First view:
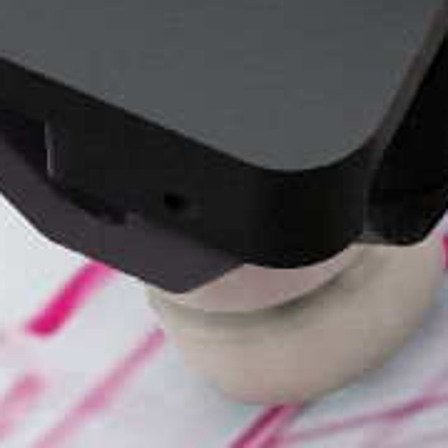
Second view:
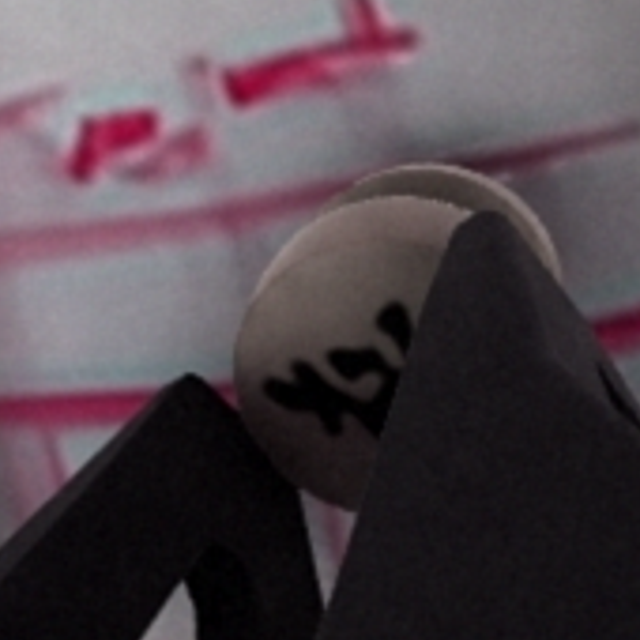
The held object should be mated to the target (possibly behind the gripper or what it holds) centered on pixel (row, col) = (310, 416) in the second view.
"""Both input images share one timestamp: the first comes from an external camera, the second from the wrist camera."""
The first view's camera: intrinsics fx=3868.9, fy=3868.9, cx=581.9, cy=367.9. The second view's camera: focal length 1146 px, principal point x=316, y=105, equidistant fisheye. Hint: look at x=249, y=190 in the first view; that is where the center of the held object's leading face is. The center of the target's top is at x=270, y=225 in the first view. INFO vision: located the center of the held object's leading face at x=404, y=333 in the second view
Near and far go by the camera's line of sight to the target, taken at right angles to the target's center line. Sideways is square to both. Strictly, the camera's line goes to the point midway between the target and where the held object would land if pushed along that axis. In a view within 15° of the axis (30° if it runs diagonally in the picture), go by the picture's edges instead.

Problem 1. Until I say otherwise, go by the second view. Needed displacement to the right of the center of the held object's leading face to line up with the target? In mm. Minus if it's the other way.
0.2
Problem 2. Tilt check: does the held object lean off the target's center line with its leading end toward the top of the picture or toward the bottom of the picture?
Up
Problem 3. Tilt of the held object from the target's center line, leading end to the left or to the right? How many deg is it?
3 deg left
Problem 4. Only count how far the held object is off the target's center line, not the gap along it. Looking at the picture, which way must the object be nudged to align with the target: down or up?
Up
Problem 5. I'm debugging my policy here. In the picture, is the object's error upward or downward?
Downward
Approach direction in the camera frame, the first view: [0.35, 0.64, 0.68]
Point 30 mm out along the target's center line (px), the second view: x=346, y=381
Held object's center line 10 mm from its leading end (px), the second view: x=391, y=389
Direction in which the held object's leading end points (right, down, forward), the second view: [0.18, -0.27, 0.95]
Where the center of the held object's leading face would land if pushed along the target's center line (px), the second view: x=414, y=322
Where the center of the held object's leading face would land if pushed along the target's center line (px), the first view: x=274, y=232
